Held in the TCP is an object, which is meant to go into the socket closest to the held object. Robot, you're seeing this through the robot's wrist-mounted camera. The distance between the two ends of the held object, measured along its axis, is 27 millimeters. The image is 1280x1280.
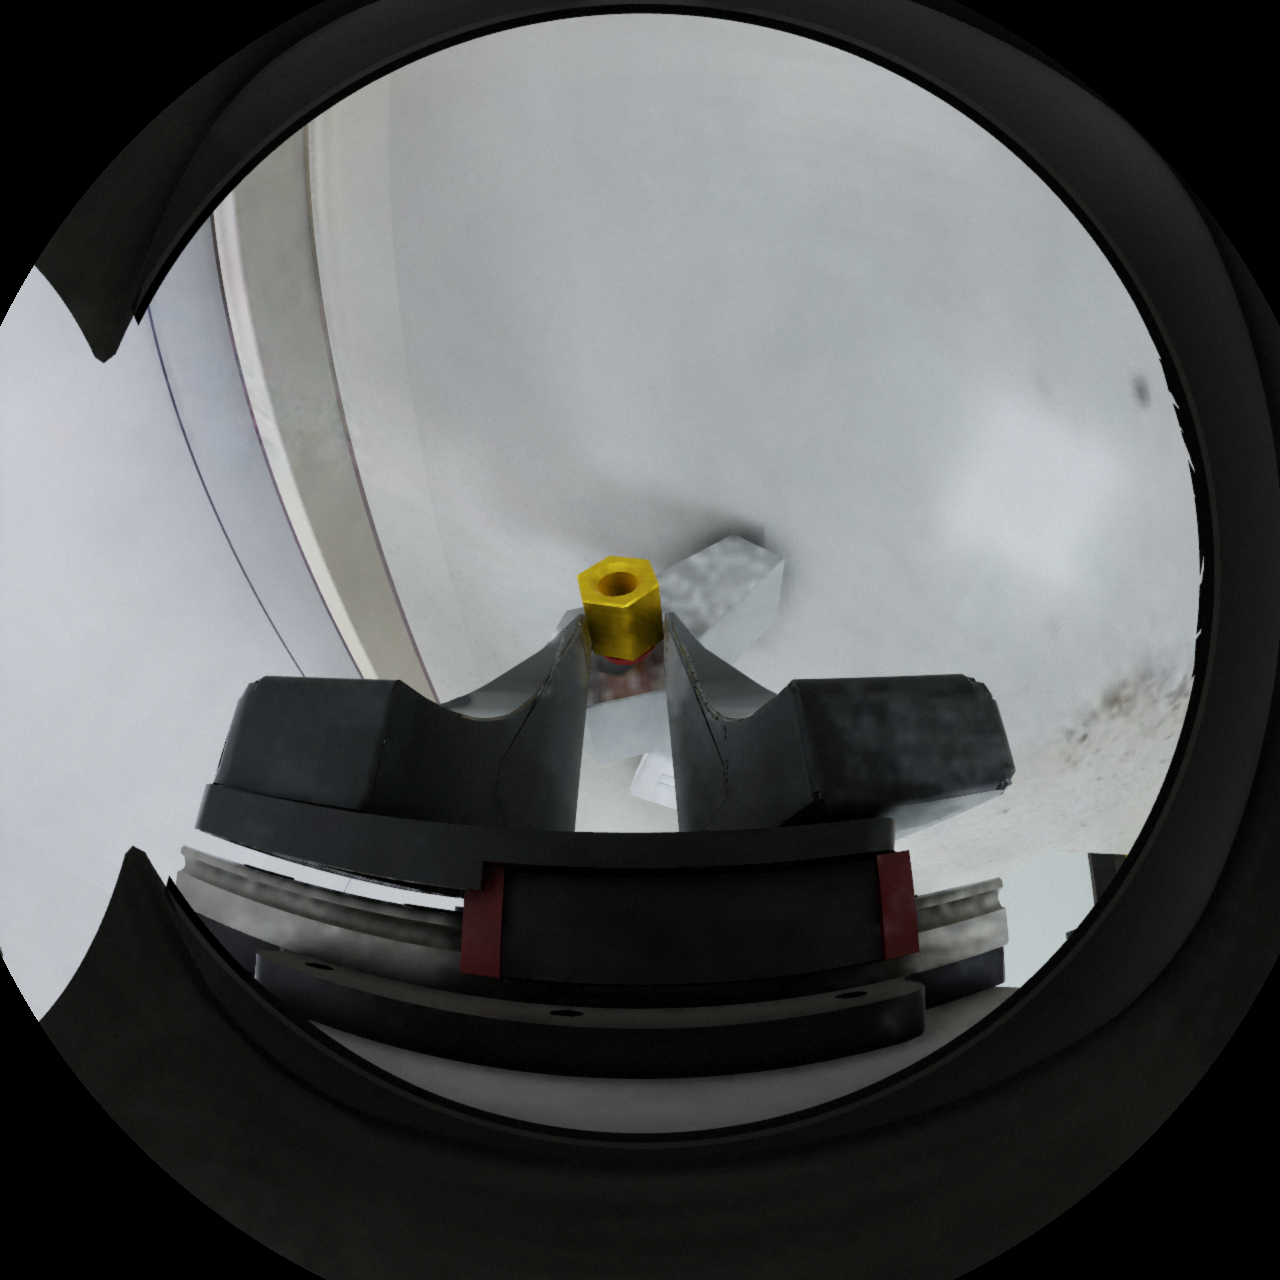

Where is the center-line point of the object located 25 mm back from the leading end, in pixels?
(617, 584)
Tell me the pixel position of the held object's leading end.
(627, 644)
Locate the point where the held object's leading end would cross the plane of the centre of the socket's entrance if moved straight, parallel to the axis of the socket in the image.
(628, 650)
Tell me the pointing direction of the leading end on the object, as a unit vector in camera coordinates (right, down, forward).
[0.10, 0.70, 0.71]
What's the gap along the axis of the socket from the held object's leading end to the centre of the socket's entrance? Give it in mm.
2.8 mm
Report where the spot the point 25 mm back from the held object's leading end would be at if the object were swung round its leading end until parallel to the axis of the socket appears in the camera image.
(618, 583)
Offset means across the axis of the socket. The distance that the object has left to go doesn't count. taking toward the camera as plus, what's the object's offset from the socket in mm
+3.4 mm
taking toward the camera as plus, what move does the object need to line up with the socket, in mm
-3.4 mm
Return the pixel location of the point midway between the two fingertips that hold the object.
(624, 608)
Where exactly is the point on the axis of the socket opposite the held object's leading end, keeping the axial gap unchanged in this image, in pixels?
(611, 639)
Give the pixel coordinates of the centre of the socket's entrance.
(612, 645)
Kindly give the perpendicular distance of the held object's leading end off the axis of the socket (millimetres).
5.9 mm
